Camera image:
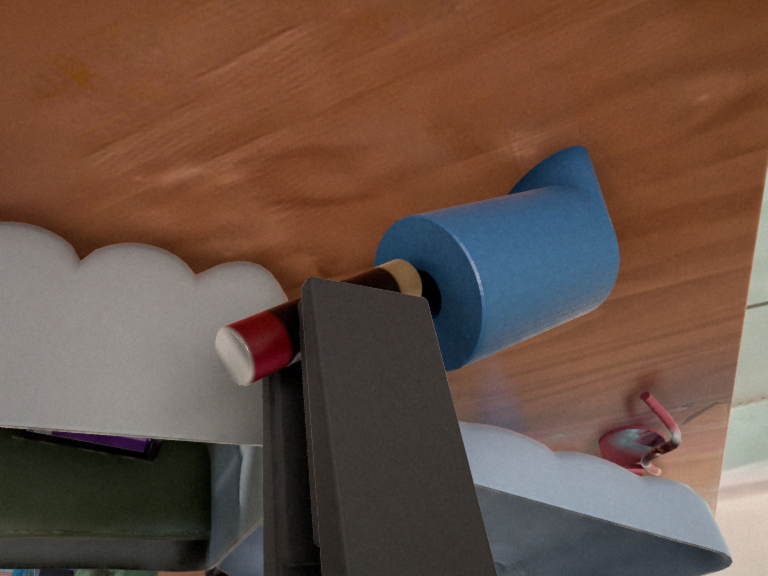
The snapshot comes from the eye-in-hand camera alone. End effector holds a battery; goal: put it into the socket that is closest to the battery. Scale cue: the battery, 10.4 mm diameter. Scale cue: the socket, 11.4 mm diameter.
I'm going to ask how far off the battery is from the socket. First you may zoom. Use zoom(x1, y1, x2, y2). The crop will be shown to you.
zoom(320, 190, 490, 360)
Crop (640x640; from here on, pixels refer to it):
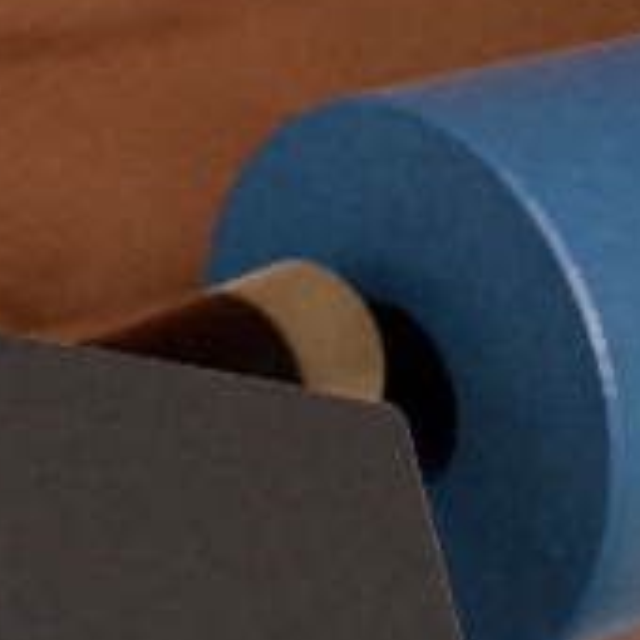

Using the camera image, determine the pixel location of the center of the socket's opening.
[387, 397]

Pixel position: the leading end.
[333, 340]

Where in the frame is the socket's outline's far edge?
[327, 414]

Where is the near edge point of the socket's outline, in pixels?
[451, 379]

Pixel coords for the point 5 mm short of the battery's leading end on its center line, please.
[274, 366]

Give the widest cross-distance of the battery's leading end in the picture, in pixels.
172 px

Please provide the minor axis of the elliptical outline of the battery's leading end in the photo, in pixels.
122 px

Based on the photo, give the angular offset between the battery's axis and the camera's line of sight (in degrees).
45°

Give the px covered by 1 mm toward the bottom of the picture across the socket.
17.5

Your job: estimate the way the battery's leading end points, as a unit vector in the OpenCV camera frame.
[0.67, -0.29, 0.68]

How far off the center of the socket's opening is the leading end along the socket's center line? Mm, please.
3.0 mm

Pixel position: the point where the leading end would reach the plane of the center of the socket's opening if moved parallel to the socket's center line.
[373, 329]

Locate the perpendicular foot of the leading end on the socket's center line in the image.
[347, 409]

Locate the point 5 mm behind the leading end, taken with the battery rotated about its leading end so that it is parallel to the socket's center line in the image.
[265, 360]

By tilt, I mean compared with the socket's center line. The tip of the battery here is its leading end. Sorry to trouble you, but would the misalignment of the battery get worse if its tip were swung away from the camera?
Yes

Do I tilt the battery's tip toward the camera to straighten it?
Yes.

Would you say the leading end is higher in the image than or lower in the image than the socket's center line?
higher

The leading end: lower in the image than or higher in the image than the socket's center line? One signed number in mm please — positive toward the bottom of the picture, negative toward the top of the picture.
-3.9

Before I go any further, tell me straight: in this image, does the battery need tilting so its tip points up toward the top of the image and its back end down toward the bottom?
No

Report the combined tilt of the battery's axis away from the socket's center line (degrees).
8°
